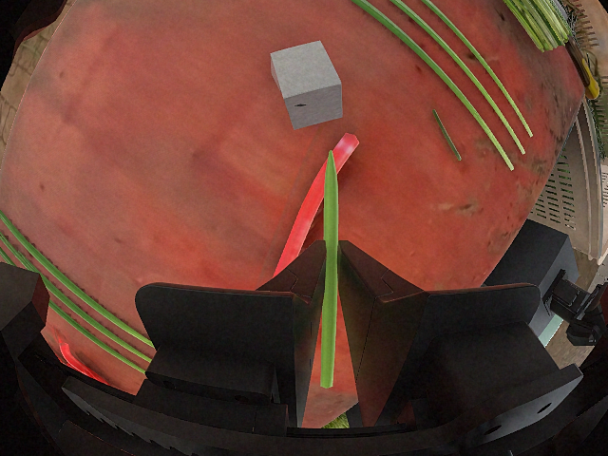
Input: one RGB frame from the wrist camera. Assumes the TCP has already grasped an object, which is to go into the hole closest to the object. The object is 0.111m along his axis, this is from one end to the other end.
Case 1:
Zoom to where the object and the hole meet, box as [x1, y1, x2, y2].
[230, 70, 390, 230]
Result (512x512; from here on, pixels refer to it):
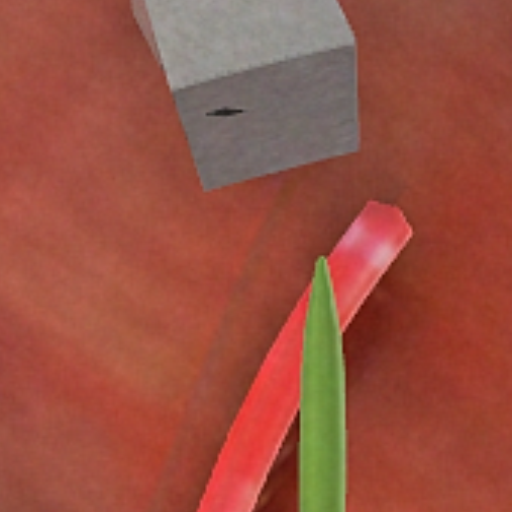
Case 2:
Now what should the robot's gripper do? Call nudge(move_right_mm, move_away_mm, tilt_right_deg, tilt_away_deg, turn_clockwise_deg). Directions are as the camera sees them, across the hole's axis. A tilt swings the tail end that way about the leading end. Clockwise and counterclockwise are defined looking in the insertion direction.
nudge(-7.1, -8.8, 15, 1, 0)
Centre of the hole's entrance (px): (225, 112)
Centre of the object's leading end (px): (321, 256)
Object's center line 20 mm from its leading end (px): (322, 379)
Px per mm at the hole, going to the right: 6.3
